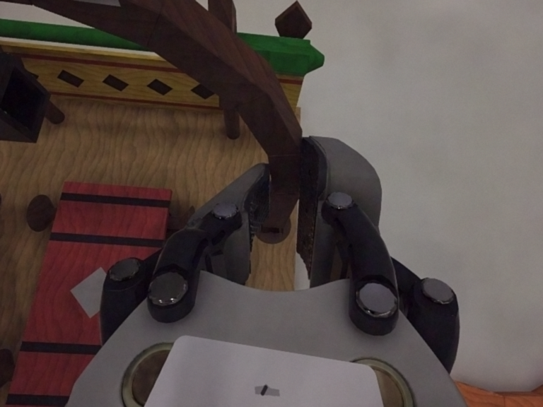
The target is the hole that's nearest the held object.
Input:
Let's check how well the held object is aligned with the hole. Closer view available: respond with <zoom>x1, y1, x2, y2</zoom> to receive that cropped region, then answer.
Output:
<zoom>230, 170, 330, 270</zoom>
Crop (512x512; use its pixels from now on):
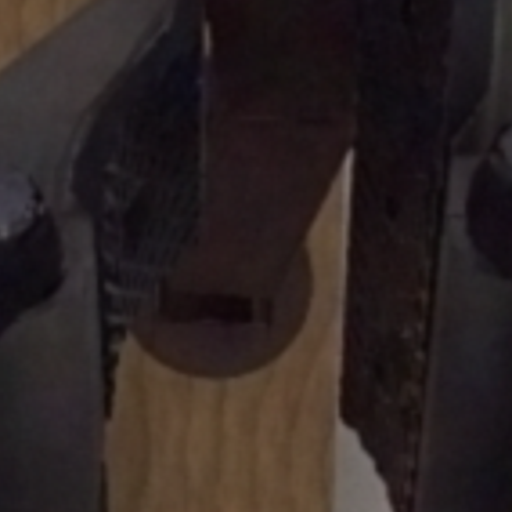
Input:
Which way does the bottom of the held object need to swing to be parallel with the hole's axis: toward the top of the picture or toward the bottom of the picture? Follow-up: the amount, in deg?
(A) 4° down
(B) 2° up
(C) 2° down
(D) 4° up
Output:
D
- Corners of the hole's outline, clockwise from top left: [161, 233], [272, 242], [268, 326], [154, 317]
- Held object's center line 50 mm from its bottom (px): [268, 128]
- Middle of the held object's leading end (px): [220, 263]
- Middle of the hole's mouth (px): [214, 279]
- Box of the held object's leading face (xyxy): [169, 226, 270, 301]
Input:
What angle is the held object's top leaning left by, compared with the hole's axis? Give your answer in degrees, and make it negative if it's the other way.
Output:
-1
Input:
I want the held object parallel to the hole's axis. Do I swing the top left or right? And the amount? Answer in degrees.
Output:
Left, 1°
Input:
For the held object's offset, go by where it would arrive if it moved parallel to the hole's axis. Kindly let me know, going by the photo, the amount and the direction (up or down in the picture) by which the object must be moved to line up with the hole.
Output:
Down, 1.4 mm
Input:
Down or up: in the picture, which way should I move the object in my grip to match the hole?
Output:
down
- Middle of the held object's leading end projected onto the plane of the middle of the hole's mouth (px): [218, 269]
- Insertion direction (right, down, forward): [-0.07, 0.28, 0.96]
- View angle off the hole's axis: 13°
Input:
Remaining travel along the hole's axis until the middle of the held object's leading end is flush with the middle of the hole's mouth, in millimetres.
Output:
Unclear when looking along the axis: about 0 to 12 mm. A look from the side would settle it.
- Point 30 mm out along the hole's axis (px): [232, 227]
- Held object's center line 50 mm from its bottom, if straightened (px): [257, 160]
